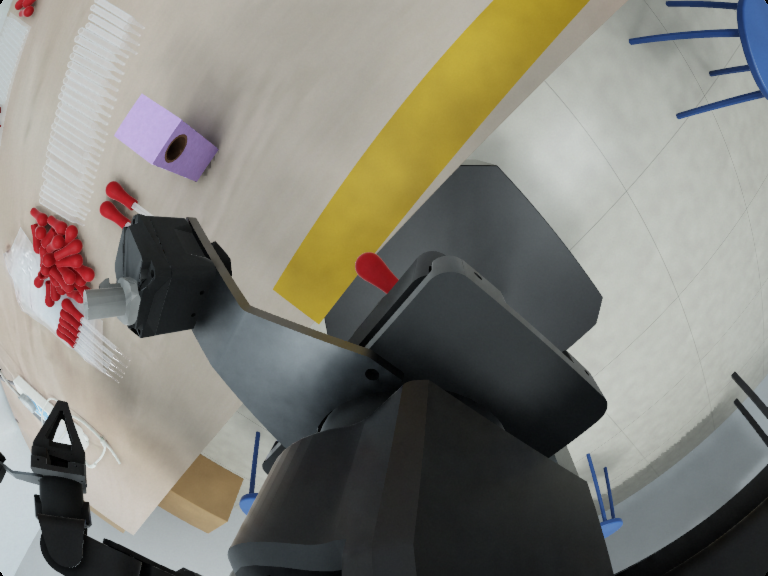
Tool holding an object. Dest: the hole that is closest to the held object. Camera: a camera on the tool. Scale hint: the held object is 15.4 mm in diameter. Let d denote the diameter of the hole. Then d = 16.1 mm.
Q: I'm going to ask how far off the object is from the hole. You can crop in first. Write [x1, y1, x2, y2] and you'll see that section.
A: [130, 80, 480, 430]
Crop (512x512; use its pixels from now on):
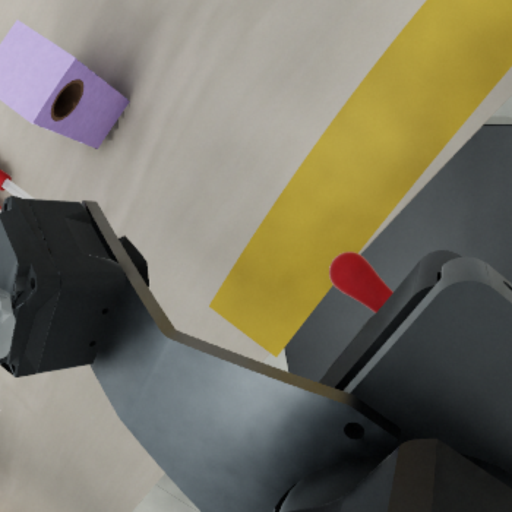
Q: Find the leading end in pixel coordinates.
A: (334, 259)
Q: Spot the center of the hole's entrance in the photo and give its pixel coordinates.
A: (67, 100)
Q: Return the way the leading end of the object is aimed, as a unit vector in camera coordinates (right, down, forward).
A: [-0.75, -0.65, 0.08]
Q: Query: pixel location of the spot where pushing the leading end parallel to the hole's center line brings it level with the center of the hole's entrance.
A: (79, 82)
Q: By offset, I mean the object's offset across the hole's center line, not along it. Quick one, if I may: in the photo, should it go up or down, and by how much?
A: Down, 8.7 mm
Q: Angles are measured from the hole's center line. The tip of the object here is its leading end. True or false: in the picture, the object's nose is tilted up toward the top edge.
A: True
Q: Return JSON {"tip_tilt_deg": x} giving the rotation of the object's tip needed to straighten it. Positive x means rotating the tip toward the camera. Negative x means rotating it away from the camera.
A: {"tip_tilt_deg": 18}
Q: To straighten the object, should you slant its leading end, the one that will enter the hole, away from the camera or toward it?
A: toward
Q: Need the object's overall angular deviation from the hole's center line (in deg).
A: 19°
